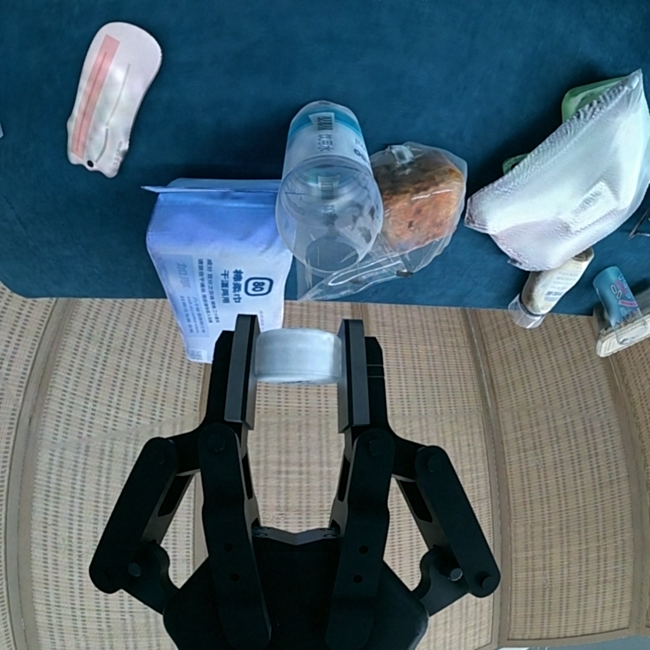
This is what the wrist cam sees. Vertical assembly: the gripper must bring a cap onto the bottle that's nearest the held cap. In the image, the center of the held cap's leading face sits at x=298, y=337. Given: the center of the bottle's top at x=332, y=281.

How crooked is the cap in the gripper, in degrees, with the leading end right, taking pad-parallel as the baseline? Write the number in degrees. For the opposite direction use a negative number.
0
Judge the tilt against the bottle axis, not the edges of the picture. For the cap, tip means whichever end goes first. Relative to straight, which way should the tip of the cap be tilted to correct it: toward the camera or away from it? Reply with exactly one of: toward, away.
away
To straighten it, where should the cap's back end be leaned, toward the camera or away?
It should be leaned toward the camera.
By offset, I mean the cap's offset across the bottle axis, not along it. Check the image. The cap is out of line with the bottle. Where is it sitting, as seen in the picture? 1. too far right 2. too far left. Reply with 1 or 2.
2
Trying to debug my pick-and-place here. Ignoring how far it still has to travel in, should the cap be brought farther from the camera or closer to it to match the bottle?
Farther
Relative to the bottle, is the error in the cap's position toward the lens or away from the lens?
Toward the lens
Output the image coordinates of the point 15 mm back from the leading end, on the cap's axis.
x=297, y=378
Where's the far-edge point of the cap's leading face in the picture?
x=301, y=346
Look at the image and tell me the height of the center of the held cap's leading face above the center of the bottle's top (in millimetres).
33.5 mm
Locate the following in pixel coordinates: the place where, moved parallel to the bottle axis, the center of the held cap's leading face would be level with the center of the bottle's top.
x=300, y=267
